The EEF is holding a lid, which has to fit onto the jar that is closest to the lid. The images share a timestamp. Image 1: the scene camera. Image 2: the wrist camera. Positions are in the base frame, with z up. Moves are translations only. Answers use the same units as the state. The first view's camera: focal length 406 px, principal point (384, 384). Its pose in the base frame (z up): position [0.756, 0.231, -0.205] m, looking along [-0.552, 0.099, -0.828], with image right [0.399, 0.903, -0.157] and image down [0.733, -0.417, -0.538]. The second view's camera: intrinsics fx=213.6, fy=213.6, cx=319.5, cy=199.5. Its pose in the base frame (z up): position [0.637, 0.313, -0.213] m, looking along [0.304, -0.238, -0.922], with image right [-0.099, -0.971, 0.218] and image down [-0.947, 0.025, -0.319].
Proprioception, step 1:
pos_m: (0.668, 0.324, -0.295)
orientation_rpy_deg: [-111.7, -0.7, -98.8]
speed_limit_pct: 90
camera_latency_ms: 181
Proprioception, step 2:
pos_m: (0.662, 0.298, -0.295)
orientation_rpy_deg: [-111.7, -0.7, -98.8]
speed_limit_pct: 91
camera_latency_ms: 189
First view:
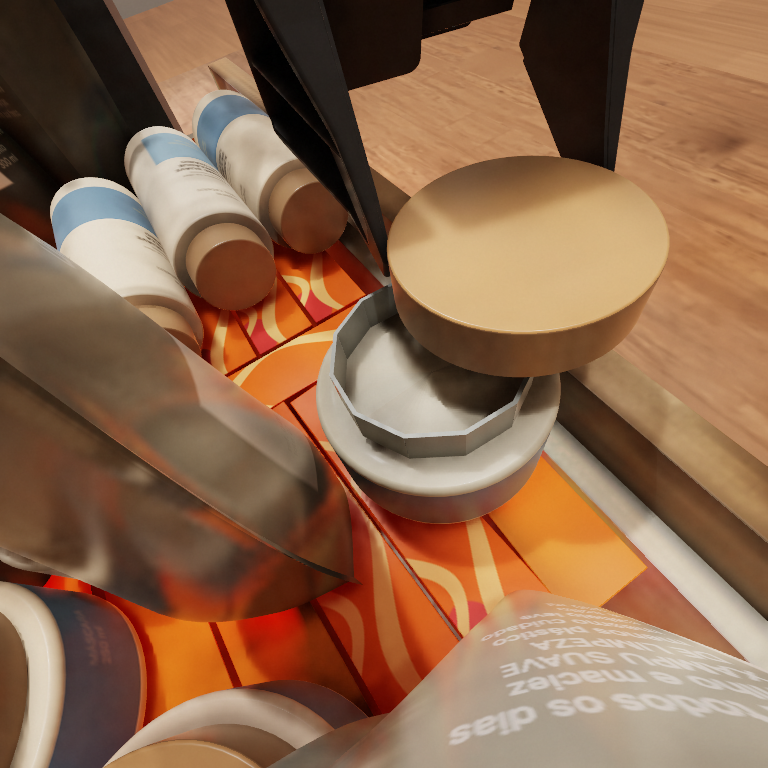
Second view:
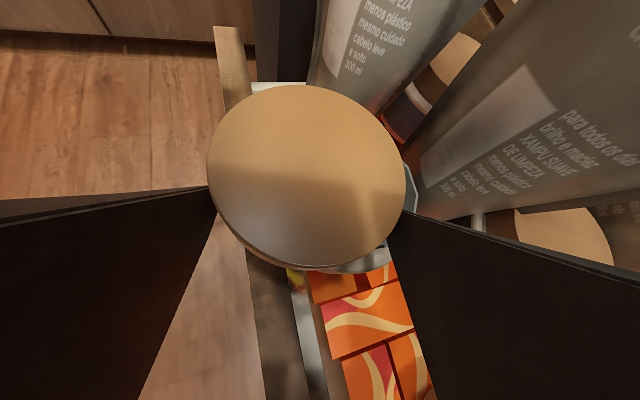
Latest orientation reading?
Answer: [-111.7, -0.7, -98.8]

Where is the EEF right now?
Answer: (0.662, 0.298, -0.295)

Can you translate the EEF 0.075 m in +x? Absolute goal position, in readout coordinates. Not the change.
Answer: (0.737, 0.298, -0.295)

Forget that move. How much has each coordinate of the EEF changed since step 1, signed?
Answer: (-0.006, -0.026, 0.000)
